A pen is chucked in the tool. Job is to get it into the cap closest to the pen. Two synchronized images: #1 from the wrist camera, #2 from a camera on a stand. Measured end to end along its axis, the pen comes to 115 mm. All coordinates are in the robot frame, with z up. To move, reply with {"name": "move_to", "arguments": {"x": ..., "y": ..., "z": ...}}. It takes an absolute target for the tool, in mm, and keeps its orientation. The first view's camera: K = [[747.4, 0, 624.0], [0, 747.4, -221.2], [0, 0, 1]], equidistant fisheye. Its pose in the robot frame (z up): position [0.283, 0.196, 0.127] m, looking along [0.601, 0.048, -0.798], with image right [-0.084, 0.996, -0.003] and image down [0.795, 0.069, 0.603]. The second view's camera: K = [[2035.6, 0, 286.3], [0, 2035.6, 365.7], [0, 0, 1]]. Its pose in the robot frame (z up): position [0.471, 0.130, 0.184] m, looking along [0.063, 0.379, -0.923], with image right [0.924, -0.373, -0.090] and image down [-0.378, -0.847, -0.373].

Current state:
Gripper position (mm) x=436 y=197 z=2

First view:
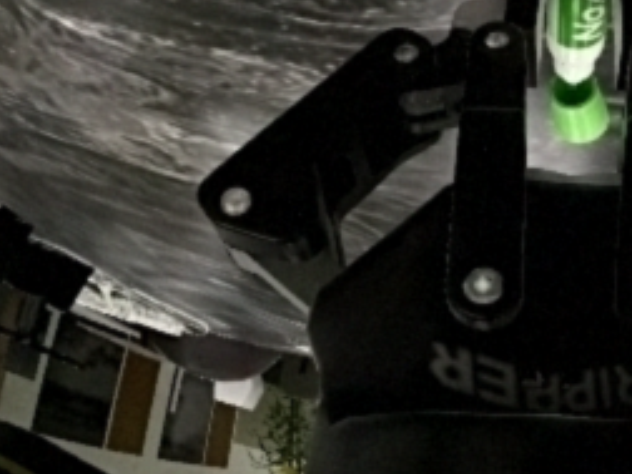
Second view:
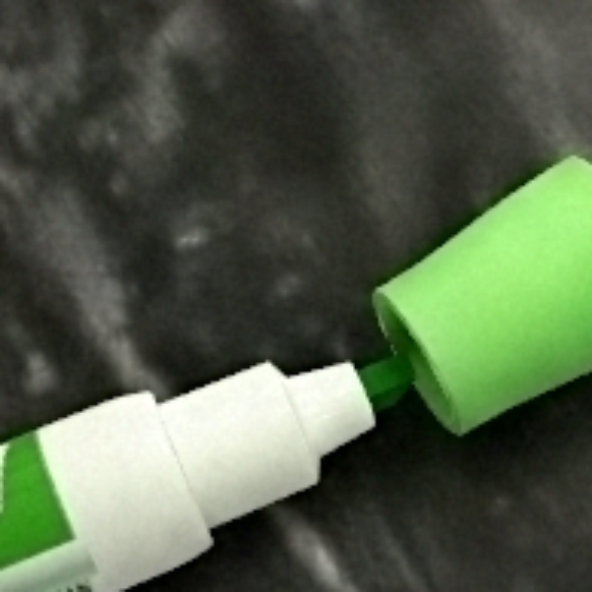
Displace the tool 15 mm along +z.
{"name": "move_to", "arguments": {"x": 436, "y": 197, "z": 17}}
